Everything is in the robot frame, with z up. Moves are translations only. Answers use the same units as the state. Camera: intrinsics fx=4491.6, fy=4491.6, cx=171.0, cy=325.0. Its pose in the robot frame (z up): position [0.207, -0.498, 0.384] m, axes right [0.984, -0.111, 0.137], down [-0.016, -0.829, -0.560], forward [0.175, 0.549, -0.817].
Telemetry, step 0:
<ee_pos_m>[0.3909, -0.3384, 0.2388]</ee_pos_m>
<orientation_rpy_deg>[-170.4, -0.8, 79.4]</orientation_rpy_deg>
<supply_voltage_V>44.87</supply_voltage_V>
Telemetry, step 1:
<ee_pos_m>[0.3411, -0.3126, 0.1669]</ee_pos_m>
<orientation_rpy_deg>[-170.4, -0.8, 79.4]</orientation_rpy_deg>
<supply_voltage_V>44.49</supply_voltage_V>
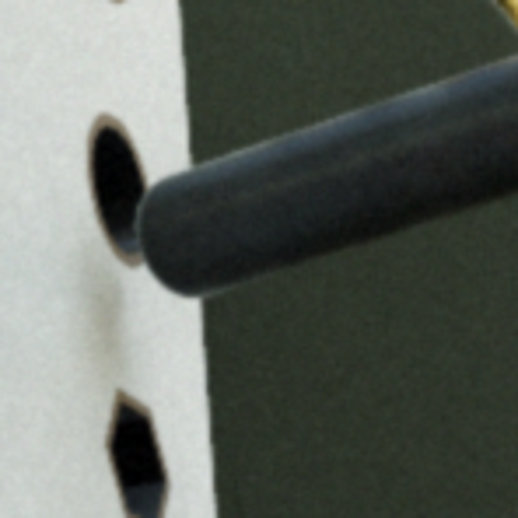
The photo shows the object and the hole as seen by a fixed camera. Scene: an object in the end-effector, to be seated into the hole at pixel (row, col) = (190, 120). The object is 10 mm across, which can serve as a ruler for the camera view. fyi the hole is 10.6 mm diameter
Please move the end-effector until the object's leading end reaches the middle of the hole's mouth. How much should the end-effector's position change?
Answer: [-0.0014, 0.0087, -0.0045]
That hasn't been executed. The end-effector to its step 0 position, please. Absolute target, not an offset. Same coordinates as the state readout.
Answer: [0.3909, -0.3384, 0.2388]
